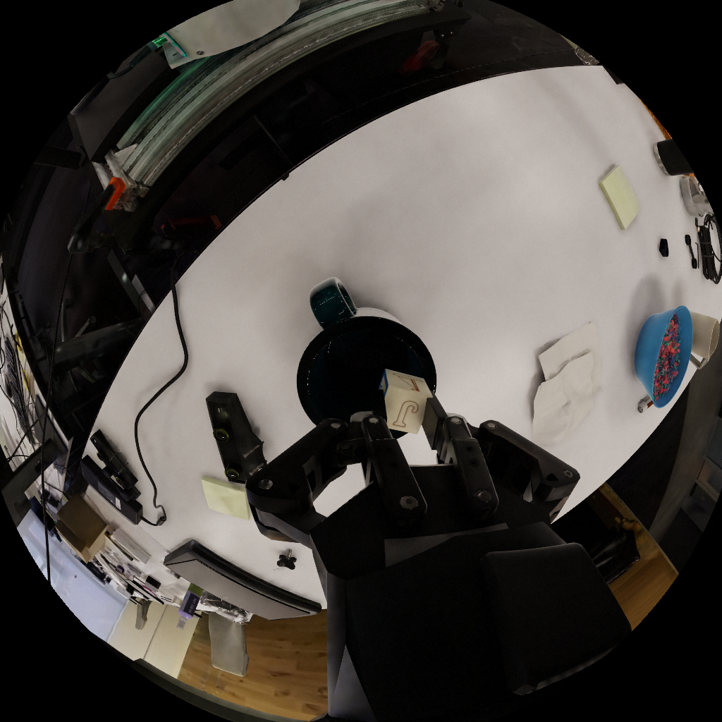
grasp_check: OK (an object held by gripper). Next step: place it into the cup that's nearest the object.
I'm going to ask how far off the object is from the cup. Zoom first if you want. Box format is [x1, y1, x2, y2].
[260, 220, 550, 510]
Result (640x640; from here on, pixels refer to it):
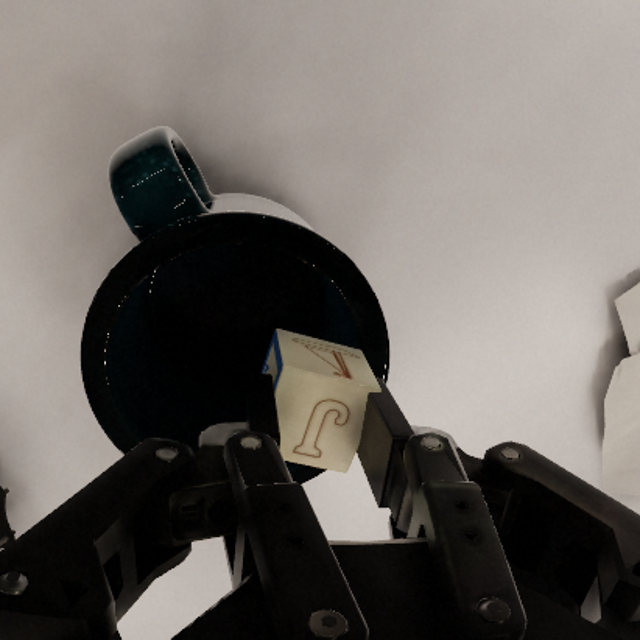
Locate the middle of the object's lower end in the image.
(305, 378)
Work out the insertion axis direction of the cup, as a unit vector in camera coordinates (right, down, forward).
[0.01, -0.31, 0.95]
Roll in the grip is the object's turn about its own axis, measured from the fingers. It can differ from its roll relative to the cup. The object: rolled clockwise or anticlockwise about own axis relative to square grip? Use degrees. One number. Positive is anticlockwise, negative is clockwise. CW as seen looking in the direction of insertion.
-12.5
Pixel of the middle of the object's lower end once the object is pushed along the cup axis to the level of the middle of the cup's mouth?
(305, 377)
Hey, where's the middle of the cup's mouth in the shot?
(235, 371)
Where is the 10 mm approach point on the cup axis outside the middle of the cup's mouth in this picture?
(235, 385)
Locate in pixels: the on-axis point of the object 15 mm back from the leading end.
(310, 399)
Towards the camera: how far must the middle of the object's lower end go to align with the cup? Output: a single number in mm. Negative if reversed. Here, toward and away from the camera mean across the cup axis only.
6.1
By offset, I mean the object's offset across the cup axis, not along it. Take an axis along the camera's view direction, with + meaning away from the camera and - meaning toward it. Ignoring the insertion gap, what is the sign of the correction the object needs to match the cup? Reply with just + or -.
-
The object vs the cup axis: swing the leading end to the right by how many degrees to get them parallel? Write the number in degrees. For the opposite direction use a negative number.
-0.5
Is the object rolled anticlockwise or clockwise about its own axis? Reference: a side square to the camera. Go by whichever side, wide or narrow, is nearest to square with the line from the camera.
Clockwise
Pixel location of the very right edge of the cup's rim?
(364, 350)
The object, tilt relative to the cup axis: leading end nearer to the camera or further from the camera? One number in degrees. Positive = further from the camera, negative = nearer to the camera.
-0.5
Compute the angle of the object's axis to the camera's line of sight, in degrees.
26.4
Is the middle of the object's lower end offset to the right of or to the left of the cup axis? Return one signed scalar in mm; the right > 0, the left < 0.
22.2
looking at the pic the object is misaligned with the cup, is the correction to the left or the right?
to the left
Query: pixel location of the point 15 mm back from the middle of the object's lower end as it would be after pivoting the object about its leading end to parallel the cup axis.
(311, 399)
